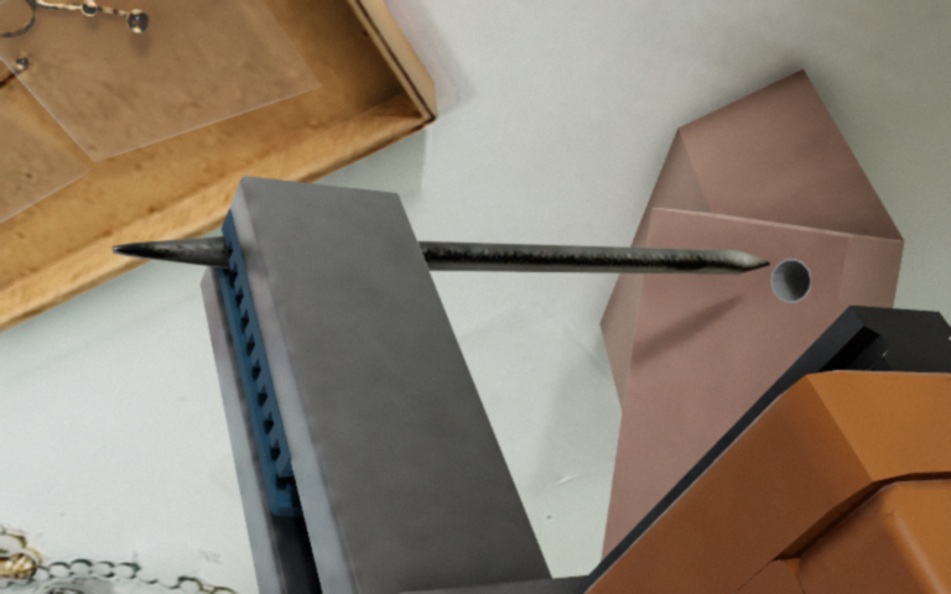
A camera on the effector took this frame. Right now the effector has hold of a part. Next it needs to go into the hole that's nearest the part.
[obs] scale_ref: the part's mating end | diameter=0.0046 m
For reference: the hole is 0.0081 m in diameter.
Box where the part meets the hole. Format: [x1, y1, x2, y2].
[670, 140, 880, 350]
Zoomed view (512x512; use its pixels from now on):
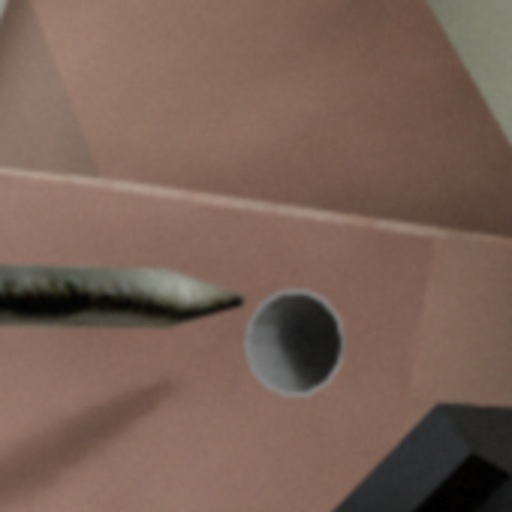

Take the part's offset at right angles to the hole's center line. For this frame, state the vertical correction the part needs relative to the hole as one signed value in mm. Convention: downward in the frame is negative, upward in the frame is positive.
-3.3 mm
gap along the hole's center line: 9.3 mm
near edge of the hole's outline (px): (340, 344)
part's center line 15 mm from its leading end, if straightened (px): (136, 296)

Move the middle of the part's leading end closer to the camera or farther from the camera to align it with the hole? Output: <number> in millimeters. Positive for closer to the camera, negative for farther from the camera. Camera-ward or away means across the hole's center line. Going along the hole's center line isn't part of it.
-0.3
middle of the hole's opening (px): (294, 343)
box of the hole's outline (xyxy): [249, 293, 340, 392]
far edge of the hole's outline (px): (249, 341)

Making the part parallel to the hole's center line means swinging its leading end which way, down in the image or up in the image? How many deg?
0°
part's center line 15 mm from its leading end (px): (102, 297)
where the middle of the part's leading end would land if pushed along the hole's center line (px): (299, 302)
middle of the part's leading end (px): (240, 300)

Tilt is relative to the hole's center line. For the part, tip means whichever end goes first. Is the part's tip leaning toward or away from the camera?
It's leaning toward the camera.
